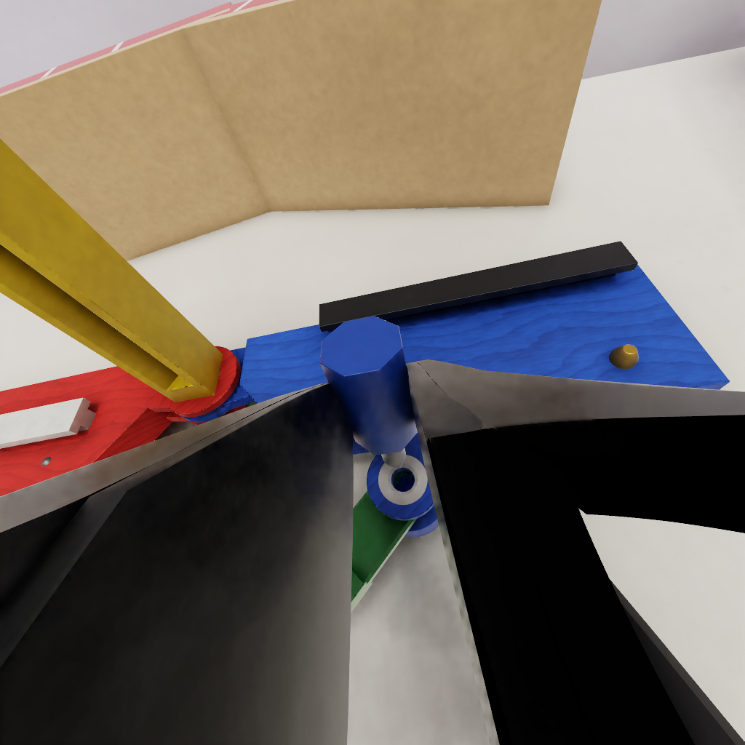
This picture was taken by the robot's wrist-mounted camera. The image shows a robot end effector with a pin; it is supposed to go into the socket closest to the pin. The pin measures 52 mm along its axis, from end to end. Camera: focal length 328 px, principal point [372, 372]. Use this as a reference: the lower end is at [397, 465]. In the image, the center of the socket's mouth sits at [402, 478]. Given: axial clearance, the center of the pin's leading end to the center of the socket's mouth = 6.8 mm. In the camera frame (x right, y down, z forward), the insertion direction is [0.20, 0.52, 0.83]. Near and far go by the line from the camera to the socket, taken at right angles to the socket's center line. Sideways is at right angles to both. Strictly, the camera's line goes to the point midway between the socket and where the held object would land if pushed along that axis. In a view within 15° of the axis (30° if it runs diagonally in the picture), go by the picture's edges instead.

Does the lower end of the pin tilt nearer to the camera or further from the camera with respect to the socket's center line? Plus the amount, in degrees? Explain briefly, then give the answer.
Lower end at [397, 465]
50 mm back along its center line: [362, 352]
If it were straight, that would be at [359, 388]
The difference has a component of 33.6 px further from the camera
At about 4.25 px/mm, that's 33.6 / 4.25 = 7.9 mm
Its tail end leans asin(7.9 / 50) = 9° that way, so its lower end points nearer to the camera
Answer: 9° nearer

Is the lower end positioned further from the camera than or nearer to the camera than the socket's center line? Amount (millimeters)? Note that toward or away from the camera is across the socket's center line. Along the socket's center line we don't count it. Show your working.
Lower end at [397, 465], socket at [402, 478]
Gap along the axis ≈ 6.8 mm
Pushed straight in, it lands at [400, 471]
Its miss has a component of 7.2 px further from the camera
Scale that way ≈ 3.09 px/mm
Offset = 7.2 / 3.09 = 2.3 mm
Answer: 2.3 mm further

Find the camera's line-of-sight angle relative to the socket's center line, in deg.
16

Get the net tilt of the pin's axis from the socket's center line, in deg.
10
